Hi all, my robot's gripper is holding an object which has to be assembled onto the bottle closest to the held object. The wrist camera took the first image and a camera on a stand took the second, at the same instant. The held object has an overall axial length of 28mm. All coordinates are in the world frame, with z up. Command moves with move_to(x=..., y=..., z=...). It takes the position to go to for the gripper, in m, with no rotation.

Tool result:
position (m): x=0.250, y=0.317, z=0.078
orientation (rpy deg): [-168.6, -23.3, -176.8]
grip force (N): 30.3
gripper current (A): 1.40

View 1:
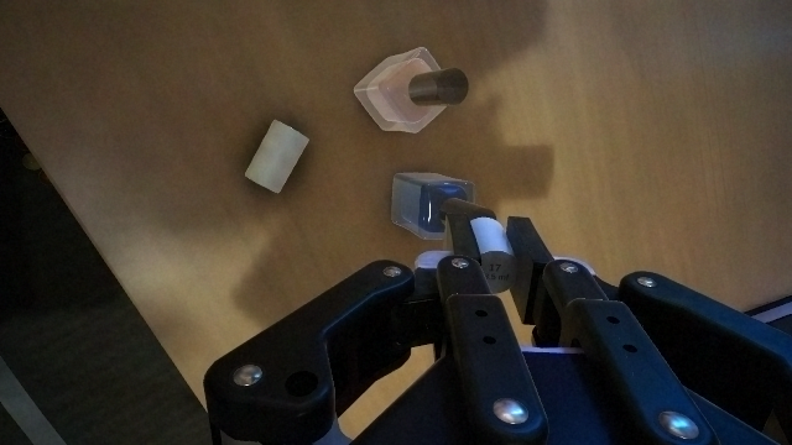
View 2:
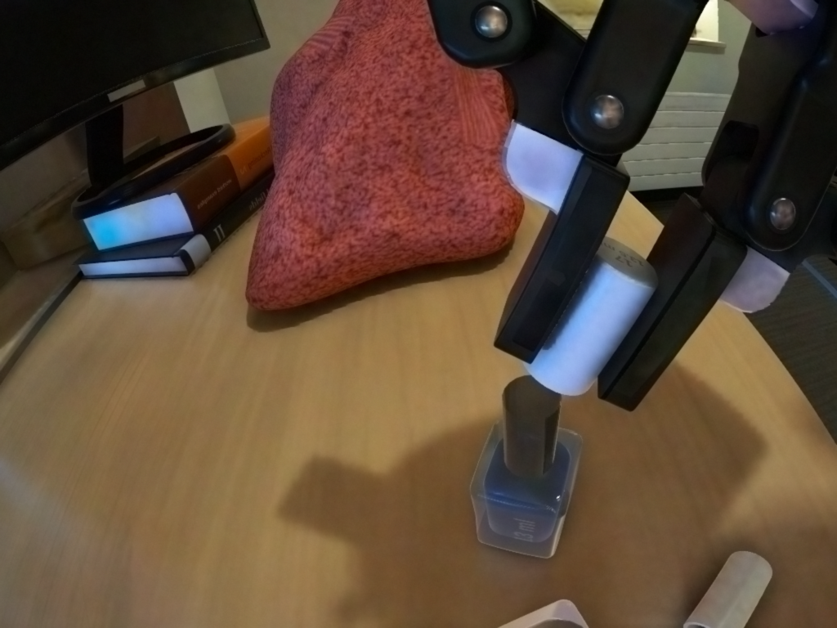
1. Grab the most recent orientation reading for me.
[-168.6, -23.3, -176.8]
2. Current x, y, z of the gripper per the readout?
x=0.250, y=0.317, z=0.078
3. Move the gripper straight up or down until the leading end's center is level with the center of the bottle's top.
move_to(x=0.250, y=0.317, z=0.071)
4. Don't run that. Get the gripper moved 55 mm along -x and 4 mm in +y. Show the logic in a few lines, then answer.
Now at x=0.250, y=0.317, z=0.078
Move by x=-0.055, y=0.004, z=0.000
x: 0.250 - 0.055 = 0.195
y: 0.317 + 0.004 = 0.321
z: 0.078 + 0.000 = 0.078
Answer: move_to(x=0.195, y=0.321, z=0.078)
